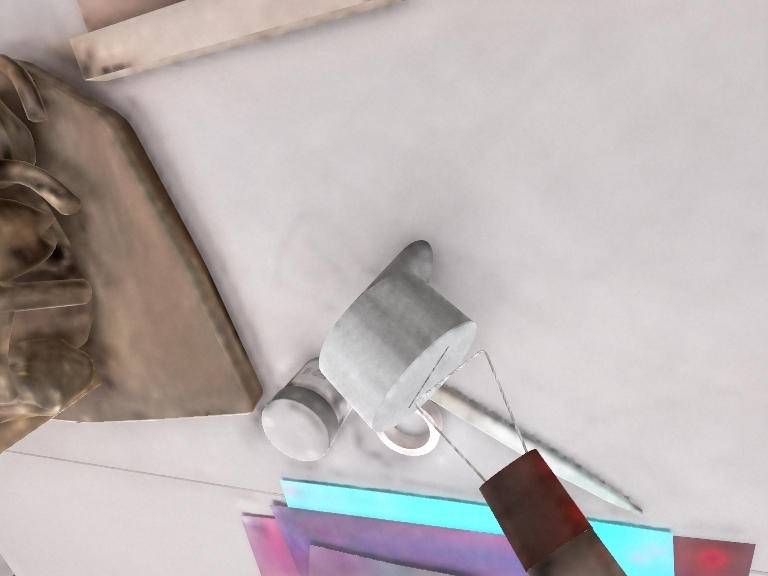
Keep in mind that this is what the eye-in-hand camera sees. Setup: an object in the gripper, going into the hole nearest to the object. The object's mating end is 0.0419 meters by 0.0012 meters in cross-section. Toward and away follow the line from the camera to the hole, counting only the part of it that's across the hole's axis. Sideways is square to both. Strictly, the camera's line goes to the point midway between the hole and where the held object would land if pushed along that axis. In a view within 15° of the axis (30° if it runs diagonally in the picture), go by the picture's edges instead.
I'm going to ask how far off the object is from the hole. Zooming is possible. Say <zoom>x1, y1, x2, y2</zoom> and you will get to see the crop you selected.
<zoom>290, 226, 640, 576</zoom>
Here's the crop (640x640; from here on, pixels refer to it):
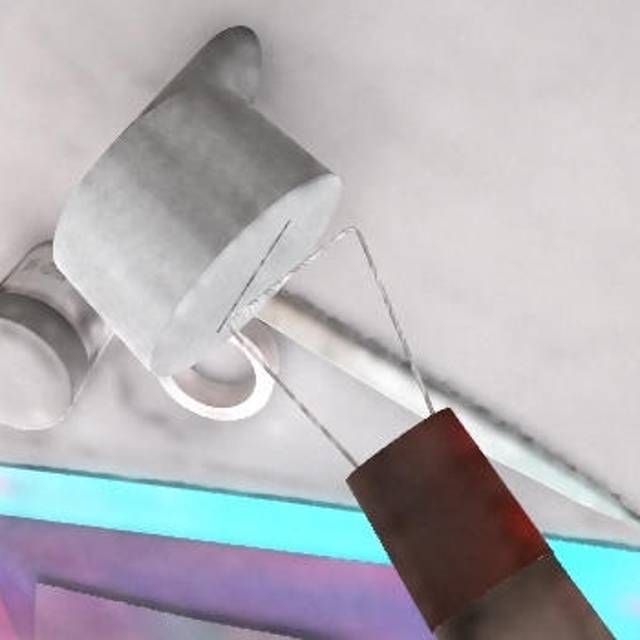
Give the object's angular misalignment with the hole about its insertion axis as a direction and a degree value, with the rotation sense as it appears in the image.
clockwise 30 deg
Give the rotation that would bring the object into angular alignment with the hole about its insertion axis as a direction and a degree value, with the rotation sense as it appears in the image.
anticlockwise 30 deg
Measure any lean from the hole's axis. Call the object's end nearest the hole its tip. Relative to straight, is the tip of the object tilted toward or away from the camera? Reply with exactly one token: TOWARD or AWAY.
AWAY
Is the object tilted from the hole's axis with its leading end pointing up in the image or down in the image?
Up
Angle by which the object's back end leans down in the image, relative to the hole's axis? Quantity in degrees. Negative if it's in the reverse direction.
13
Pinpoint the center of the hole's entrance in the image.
(251, 279)
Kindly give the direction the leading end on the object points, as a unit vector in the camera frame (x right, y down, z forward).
[-0.38, -0.61, 0.70]
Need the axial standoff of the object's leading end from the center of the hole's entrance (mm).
6 mm
